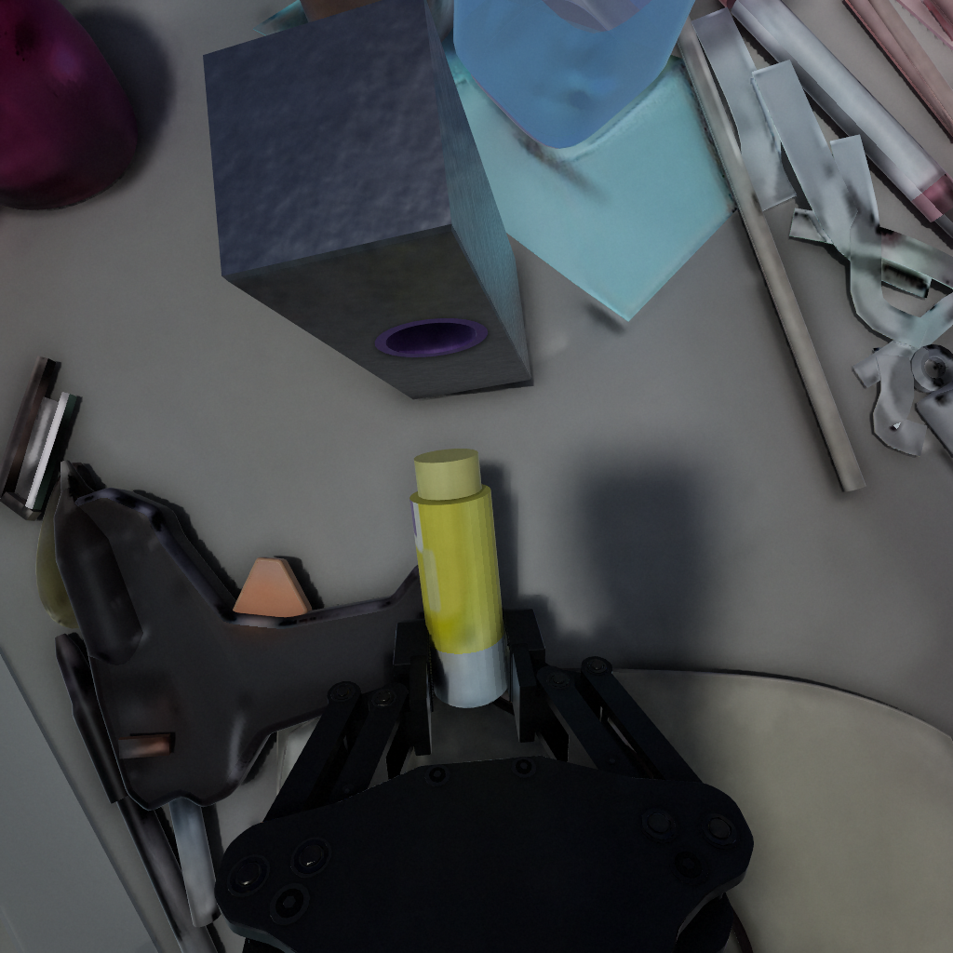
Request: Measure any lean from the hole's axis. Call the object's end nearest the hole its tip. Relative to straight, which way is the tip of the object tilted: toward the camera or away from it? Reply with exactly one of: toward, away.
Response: toward
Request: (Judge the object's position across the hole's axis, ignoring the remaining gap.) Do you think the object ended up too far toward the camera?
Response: No
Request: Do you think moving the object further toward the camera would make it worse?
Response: No
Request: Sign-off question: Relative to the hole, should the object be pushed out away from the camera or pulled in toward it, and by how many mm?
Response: In toward the camera, 10.8 mm
